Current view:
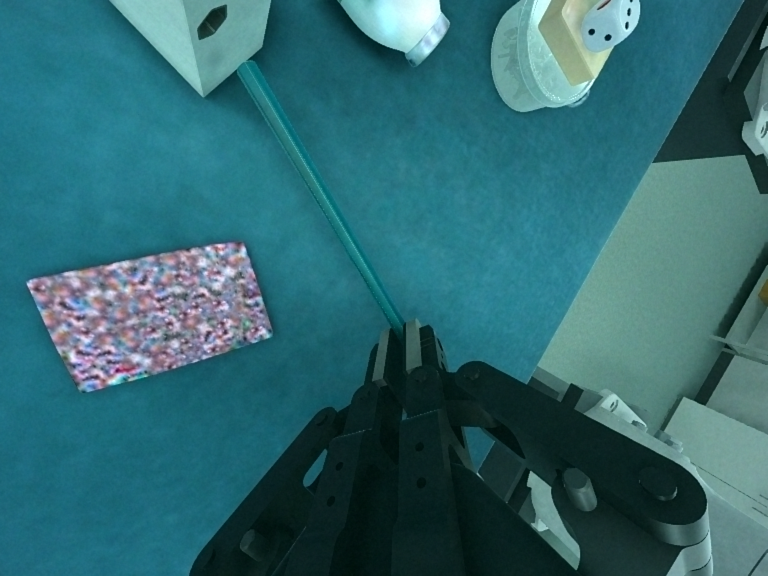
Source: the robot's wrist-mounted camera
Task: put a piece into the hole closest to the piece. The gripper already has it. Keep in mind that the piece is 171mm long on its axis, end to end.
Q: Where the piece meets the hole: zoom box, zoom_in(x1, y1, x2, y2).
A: zoom_in(150, 0, 330, 180)
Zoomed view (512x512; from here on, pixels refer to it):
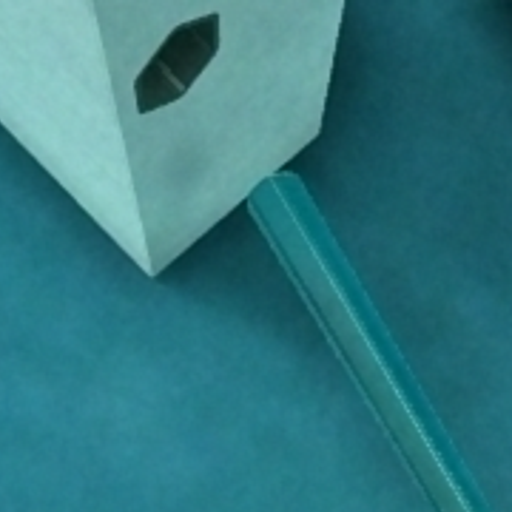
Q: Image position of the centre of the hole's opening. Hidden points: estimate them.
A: (178, 64)
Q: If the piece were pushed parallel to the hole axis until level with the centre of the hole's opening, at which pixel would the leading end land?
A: (196, 100)
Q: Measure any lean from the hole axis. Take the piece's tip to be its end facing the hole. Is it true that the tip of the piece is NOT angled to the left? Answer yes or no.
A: yes
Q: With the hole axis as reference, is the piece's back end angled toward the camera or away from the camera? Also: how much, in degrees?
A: 7 degrees toward
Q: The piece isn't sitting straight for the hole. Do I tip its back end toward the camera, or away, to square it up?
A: Away
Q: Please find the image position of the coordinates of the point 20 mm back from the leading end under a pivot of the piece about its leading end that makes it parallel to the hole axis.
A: (397, 338)
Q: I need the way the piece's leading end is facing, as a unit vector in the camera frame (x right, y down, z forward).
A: [-0.46, -0.80, -0.38]
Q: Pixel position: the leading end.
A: (269, 187)
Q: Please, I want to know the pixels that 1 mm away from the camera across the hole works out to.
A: 4.3
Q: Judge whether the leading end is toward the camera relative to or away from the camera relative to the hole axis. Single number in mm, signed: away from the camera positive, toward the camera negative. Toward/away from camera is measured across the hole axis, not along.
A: +9.7
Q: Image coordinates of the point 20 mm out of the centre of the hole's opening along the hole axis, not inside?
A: (333, 249)
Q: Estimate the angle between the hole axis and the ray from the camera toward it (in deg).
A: 72
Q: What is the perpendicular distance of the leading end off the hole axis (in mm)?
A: 9.8
